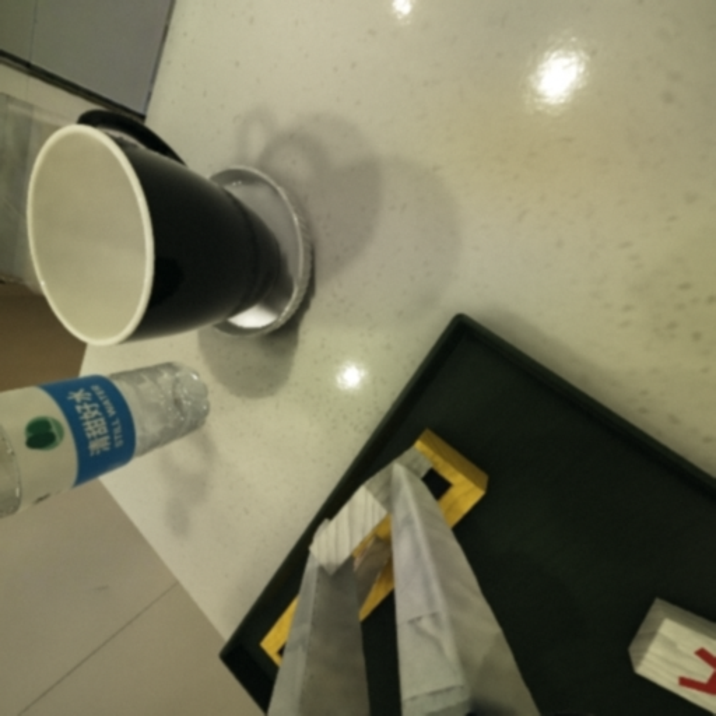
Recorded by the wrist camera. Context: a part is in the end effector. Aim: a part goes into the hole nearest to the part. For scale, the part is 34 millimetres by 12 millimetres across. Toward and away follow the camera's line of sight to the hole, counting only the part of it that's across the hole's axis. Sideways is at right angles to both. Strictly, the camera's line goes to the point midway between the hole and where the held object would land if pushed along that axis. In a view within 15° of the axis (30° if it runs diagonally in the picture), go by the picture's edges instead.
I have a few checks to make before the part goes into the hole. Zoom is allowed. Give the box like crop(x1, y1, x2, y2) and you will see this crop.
crop(270, 360, 540, 630)
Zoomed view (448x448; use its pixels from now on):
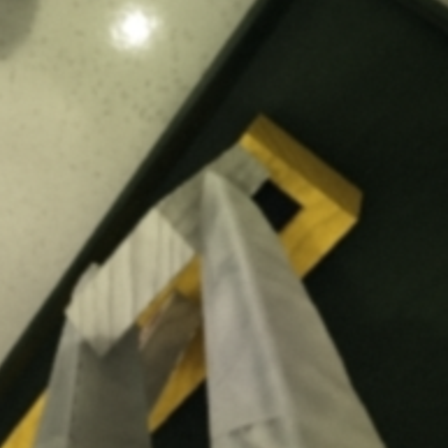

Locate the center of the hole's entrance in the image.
(253, 229)

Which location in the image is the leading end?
(219, 197)

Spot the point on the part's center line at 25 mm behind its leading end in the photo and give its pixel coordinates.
(185, 229)

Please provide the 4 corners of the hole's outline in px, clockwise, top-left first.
(266, 176), (304, 208), (240, 279), (206, 249)

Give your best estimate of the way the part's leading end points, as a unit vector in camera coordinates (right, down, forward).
[0.45, 0.00, 0.89]

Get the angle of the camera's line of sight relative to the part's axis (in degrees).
27

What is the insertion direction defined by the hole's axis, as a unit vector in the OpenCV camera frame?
[0.43, -0.17, 0.88]

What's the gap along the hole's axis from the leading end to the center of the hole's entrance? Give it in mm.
18.8 mm

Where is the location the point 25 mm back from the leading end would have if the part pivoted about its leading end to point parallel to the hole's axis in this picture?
(186, 245)

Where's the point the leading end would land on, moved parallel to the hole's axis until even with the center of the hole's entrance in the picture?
(238, 168)

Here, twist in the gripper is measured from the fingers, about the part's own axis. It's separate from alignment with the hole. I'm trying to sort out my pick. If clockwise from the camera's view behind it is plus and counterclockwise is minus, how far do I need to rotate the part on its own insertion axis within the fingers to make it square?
12°

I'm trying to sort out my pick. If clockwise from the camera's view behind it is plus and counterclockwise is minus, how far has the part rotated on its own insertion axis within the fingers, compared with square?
-12°

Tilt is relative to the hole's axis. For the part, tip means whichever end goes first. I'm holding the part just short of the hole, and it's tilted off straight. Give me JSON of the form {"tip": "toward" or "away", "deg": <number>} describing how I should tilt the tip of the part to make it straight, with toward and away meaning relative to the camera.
{"tip": "toward", "deg": 8}

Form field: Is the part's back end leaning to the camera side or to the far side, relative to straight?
The back end leans 8° to the camera side.

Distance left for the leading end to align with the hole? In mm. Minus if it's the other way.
-13.1

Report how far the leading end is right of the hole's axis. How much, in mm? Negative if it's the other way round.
-13.1

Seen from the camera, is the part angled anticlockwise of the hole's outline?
No

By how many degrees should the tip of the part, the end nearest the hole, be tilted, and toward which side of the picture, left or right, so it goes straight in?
5° to the left

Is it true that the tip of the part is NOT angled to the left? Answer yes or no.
yes

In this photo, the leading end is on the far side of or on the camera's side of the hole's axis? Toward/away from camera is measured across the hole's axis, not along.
Camera's side

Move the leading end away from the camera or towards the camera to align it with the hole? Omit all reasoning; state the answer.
Away
